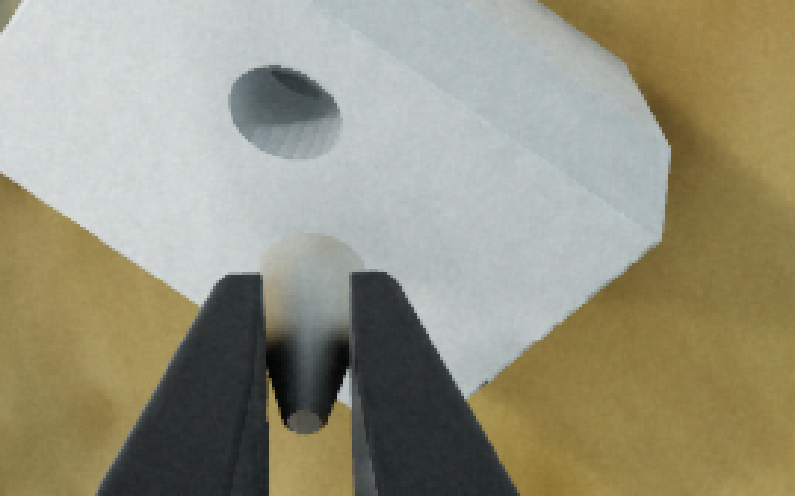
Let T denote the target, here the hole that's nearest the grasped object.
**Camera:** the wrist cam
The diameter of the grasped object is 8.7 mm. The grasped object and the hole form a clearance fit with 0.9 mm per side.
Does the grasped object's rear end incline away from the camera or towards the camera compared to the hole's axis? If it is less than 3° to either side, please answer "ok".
towards

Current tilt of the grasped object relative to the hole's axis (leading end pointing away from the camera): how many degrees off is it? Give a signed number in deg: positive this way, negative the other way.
8

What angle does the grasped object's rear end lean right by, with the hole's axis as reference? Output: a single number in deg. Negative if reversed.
12

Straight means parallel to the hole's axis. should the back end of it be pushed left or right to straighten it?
left

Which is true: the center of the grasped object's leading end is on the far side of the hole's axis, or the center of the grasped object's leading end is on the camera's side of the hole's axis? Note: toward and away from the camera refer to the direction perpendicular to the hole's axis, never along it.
far side

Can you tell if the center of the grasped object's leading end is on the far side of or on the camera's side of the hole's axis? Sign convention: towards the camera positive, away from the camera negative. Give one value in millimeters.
-2.4

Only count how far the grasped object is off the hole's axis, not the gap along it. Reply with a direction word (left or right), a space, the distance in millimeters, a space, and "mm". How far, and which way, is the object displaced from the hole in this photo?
right 7.3 mm

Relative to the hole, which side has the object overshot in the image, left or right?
Right

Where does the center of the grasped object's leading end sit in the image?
[311, 275]

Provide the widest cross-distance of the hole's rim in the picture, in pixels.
120 px

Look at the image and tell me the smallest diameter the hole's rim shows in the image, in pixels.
87 px

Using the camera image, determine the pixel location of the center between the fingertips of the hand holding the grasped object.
[307, 335]

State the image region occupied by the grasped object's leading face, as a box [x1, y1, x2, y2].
[257, 233, 365, 317]

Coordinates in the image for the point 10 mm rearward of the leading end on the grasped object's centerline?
[306, 373]

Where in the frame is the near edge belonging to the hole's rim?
[301, 72]

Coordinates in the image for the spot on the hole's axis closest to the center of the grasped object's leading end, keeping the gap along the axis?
[236, 219]

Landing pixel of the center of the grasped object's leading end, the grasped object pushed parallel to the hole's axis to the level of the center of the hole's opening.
[353, 165]

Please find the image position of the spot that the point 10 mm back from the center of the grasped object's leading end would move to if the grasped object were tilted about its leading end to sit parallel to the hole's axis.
[273, 375]
